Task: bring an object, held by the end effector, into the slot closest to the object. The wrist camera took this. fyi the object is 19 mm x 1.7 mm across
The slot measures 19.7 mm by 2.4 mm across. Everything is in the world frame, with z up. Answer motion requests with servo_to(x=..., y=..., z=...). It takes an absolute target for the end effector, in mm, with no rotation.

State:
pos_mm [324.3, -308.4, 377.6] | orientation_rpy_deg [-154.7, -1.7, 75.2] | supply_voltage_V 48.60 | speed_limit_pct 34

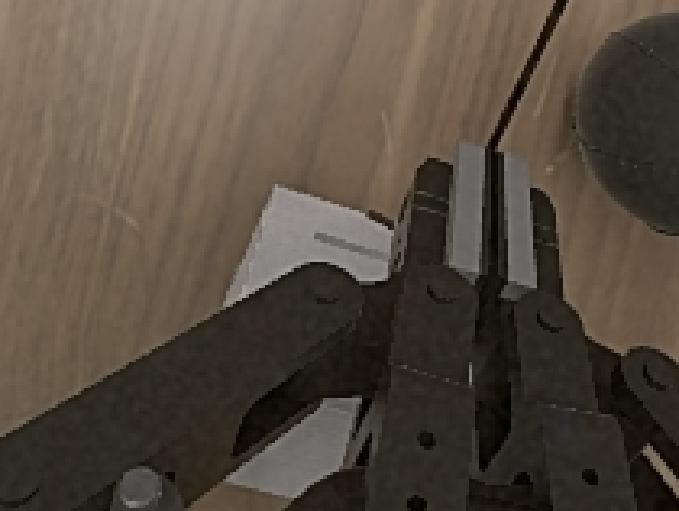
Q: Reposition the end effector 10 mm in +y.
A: servo_to(x=324.3, y=-298.4, z=377.6)
